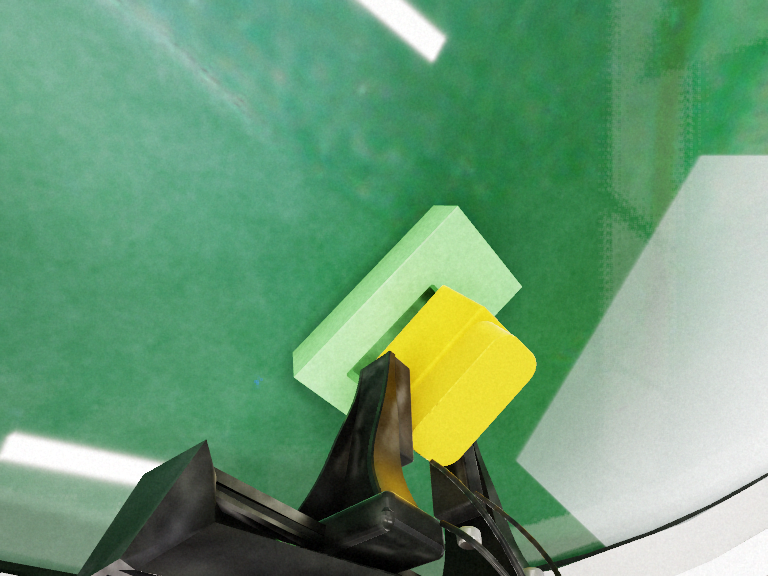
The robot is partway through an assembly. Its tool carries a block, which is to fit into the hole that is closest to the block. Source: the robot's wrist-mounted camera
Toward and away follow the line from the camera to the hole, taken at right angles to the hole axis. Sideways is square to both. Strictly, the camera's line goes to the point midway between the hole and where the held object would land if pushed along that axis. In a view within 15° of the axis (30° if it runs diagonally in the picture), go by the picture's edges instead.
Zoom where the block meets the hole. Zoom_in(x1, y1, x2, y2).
zoom_in(210, 200, 500, 490)
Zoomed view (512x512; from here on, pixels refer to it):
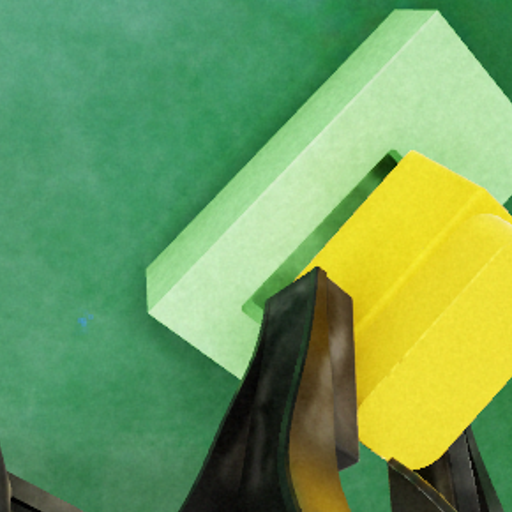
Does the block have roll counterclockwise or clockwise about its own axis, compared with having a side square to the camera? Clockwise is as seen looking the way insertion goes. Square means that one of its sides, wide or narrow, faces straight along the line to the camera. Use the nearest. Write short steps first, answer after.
Across its leading end, its midline runs from [306, 334] to [444, 179]
Square to the camera, that would run from [299, 328] to [450, 186]
So it's rolled about 6° counterclockwise
=> Counterclockwise
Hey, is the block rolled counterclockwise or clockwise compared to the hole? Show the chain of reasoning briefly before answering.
Across its leading end, its midline runs from [306, 334] to [444, 179]
Matched to the hole, that would run from [303, 331] to [446, 182]
So it's rolled about 2° counterclockwise
=> Counterclockwise
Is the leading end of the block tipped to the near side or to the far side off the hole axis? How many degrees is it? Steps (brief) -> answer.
If it were straight, the block would be seen about 33° from end-on
It's seen about 33° from end-on
Its tail end leans 33 - 33 = 0°
=> 0°
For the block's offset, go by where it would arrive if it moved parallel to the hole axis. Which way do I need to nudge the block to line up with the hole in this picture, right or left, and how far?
Left, 5.9 mm
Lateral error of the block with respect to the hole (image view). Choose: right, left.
Right
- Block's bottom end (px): [375, 257]
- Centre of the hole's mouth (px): [354, 261]
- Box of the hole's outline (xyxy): [238, 146, 460, 369]
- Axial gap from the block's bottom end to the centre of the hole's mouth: 6.7 mm
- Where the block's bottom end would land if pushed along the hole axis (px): [367, 248]
